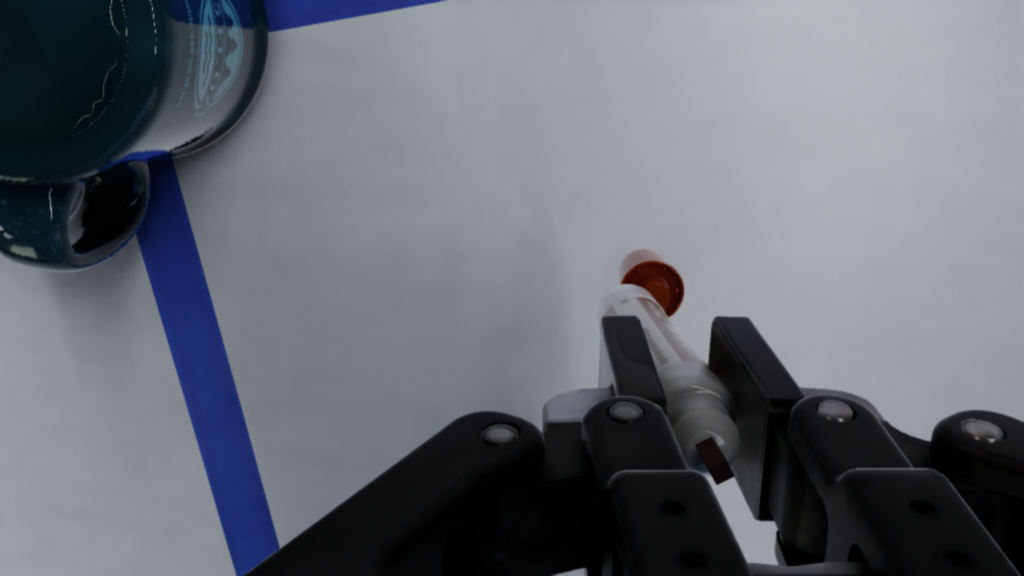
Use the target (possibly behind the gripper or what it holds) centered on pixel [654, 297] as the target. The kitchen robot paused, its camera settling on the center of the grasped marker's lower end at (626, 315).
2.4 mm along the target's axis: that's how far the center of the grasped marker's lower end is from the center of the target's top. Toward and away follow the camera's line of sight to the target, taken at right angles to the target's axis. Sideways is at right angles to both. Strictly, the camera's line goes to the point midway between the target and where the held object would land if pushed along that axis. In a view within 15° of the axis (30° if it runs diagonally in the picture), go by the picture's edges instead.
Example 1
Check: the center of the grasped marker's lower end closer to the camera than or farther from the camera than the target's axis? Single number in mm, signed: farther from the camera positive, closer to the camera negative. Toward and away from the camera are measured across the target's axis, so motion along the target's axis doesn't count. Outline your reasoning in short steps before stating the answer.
Leading end at (626, 315), target at (654, 297)
Gap along the axis ≈ 2.4 mm
Pushed straight on, it lands at (625, 312)
Its miss has a component of 4.1 px farther from the camera
Scale that way ≈ 3.43 px/mm
Offset = 4.1 / 3.43 = 1.2 mm
Answer: 1.2
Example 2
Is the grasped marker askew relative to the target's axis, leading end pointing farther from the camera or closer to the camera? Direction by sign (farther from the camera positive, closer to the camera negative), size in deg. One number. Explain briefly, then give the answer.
If it were straight, the grasped marker would be seen about 18° from end-on
It's seen about 14° from end-on
Its tail end leans 18 - 14 = 4° closer to the camera, so its leading end points farther from the camera
Answer: 4
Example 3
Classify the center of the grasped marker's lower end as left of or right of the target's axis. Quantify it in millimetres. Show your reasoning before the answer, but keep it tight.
Leading end at (626, 315), target at (654, 297)
Gap along the axis ≈ 2.4 mm
Pushed straight on, it lands at (625, 312)
Its miss has a component of 32.3 px left
Scale that way ≈ 3.63 px/mm
Offset = 32.3 / 3.63 = 8.9 mm
Answer: left, 8.9 mm
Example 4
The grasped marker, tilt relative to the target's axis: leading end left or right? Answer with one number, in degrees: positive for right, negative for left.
-4
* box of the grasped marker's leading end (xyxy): [594, 283, 658, 346]
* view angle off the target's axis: 18°
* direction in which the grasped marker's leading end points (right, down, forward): [0.00, -0.18, 0.98]
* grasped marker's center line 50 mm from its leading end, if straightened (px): (647, 382)
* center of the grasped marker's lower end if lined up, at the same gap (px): (655, 300)
